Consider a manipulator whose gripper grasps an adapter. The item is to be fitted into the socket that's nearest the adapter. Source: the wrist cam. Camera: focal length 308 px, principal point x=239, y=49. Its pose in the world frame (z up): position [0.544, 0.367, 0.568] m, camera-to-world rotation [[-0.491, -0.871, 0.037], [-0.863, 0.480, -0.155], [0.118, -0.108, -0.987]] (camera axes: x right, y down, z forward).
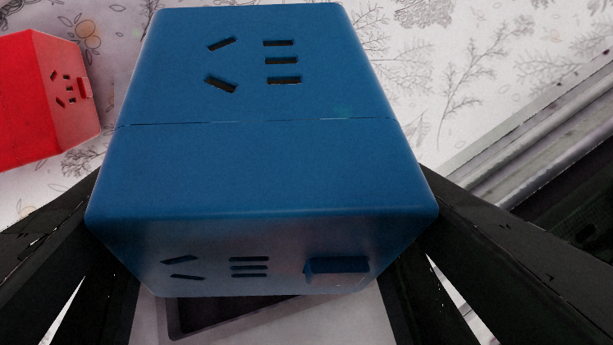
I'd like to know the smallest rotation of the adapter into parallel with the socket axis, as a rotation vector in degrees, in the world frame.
[-5, -9, 2]
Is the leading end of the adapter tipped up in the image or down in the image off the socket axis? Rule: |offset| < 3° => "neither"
down
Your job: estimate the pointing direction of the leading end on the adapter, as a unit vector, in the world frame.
[-0.64, 0.23, -0.73]
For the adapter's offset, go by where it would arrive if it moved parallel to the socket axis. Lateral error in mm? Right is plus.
3.5 mm
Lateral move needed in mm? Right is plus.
-3.5 mm
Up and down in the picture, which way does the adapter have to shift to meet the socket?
Down
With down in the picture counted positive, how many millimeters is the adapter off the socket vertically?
-1.2 mm
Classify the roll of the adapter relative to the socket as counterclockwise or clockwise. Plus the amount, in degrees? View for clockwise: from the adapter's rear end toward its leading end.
13° clockwise
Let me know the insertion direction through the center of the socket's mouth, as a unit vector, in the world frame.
[-0.53, 0.14, -0.84]
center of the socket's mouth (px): x=244, y=202
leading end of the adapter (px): x=253, y=192
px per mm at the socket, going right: 2.7
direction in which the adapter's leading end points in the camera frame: [0.03, 0.75, 0.66]
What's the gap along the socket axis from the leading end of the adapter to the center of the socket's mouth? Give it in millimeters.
Unclear from nearly end-on: probably 0 to 12 mm. A look from the side would help.
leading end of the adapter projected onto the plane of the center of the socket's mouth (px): x=253, y=198
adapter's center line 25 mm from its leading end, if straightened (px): x=252, y=170
